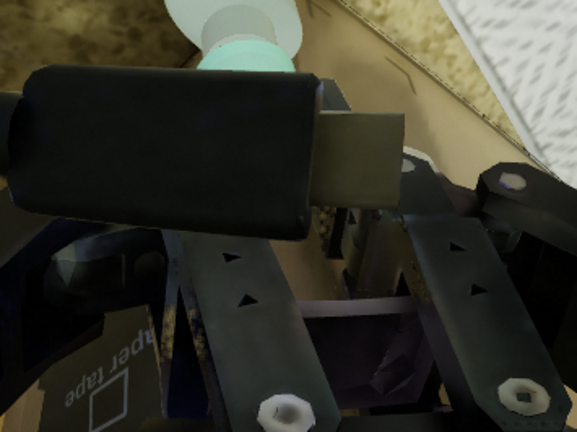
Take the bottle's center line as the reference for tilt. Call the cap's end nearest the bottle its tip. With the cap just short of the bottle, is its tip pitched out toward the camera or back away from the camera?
Out toward the camera

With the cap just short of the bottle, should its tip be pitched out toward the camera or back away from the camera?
Back away from the camera

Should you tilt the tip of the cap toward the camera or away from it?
away
